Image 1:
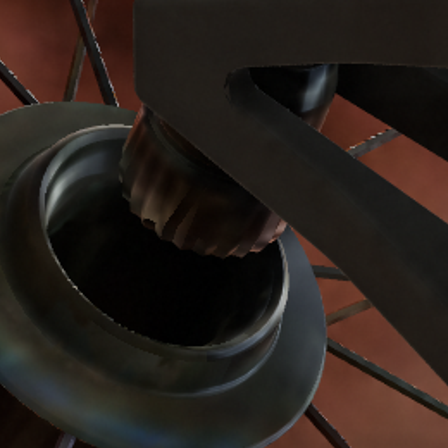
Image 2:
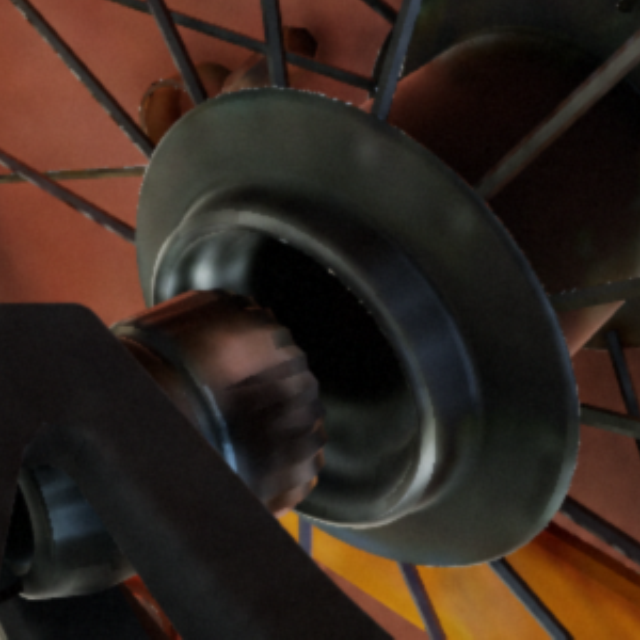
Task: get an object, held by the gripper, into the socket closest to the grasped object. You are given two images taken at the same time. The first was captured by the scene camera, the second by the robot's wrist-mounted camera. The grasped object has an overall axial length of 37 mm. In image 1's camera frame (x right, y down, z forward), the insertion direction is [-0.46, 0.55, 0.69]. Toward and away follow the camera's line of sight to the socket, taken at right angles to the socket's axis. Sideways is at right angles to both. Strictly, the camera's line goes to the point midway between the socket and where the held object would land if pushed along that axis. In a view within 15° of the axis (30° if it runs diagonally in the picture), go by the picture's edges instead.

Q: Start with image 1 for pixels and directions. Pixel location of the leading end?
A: (199, 202)
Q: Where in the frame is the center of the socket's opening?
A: (163, 236)
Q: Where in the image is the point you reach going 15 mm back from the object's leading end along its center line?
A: (234, 118)
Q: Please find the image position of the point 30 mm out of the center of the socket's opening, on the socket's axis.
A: (266, 99)
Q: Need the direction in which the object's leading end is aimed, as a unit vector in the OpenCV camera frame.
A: [-0.32, 0.69, 0.65]
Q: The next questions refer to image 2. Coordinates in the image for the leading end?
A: (255, 392)
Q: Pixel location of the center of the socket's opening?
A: (276, 375)
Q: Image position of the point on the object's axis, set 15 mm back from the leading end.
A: (139, 443)
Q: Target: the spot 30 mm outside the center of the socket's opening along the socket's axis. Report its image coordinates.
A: (76, 533)
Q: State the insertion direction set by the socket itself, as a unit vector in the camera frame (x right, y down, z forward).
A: [0.69, -0.37, 0.62]
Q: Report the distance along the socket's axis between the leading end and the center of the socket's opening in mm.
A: 6.1 mm
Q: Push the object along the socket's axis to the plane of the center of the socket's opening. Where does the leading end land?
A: (291, 363)
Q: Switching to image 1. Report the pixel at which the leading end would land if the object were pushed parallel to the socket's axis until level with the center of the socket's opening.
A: (179, 228)
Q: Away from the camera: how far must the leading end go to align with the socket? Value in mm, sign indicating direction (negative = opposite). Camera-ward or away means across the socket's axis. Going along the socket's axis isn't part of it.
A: -3.1
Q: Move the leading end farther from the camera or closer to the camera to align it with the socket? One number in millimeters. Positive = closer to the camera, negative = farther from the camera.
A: 3.1
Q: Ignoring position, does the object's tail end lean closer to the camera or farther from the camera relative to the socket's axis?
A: Farther
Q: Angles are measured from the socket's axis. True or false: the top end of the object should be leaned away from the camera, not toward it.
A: False
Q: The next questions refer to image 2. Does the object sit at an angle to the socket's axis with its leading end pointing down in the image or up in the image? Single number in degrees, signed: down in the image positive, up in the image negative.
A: 12
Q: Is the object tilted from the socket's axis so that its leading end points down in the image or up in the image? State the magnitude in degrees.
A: 12° down
